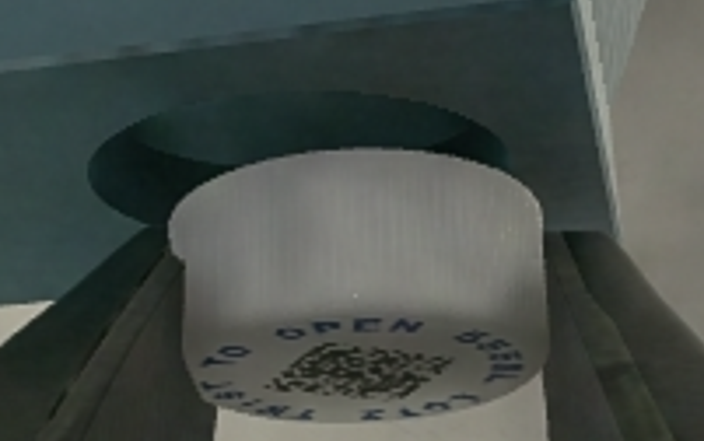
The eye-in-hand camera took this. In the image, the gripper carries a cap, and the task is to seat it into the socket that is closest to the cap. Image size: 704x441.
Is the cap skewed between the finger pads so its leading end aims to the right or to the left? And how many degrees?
1° left
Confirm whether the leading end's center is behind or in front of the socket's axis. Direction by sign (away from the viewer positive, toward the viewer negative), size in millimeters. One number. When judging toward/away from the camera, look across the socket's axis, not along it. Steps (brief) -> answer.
Leading end at [355, 226], socket at [300, 176]
Gap along the axis ≈ 4.7 mm
Pushed straight in, it lands at [353, 172]
Its miss has a component of 1.9 px toward the viewer
Scale that way ≈ 4.38 px/mm
Offset = 1.9 / 4.38 = 0.4 mm
=> -0.4
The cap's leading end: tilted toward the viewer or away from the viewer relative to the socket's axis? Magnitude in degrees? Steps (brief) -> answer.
Leading end at [355, 226]
10 mm back along its center line: [359, 343]
If it were straight, that would be at [359, 345]
The difference has a component of 1.8 px toward the viewer
At about 3.46 px/mm, that's 1.8 / 3.46 = 0.5 mm
Its back end leans asin(0.5 / 10) = 3° that way, so its leading end points away from the viewer
=> 3° away
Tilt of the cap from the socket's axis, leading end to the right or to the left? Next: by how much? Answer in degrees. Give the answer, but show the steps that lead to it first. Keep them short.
Leading end at [355, 226]
10 mm back along its center line: [359, 343]
If it were straight, that would be at [359, 345]
The difference has a component of 0.2 px to the left
At about 12.66 px/mm, that's 0.2 / 12.66 = 0.0 mm
Its back end leans asin(0.0 / 10) = 0° that way
=> 0°
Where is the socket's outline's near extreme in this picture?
[294, 90]
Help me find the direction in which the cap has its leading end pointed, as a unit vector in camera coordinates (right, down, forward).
[-0.03, -0.90, 0.44]
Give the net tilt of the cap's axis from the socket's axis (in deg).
3
